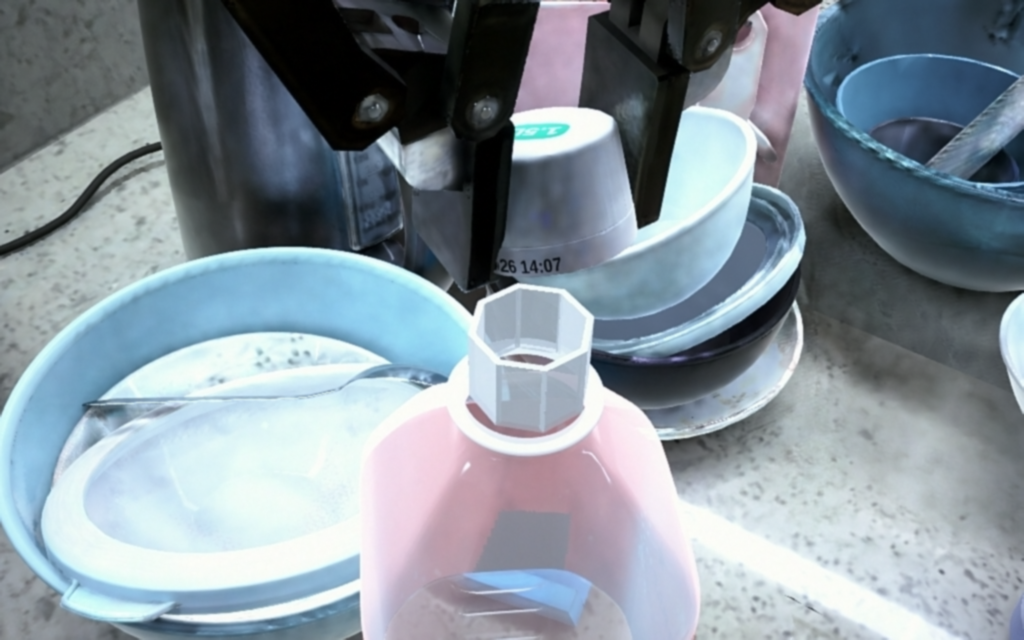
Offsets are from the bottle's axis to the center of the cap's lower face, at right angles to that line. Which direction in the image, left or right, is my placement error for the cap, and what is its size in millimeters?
Right, 4 mm
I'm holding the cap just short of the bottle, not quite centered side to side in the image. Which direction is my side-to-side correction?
Leftward.
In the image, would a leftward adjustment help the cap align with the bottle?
Yes
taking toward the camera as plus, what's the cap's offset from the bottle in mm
-2 mm
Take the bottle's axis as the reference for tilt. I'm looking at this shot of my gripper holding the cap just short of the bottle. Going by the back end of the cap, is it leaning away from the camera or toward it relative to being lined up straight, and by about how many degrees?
Away from the camera, 17.1°
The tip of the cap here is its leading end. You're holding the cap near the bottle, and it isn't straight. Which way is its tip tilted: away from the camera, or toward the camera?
toward
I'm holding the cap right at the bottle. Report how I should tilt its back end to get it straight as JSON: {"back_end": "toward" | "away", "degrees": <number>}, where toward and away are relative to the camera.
{"back_end": "toward", "degrees": 17.1}
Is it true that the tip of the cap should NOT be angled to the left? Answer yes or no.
no
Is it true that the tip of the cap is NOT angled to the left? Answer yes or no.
yes
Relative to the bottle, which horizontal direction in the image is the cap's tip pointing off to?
Right
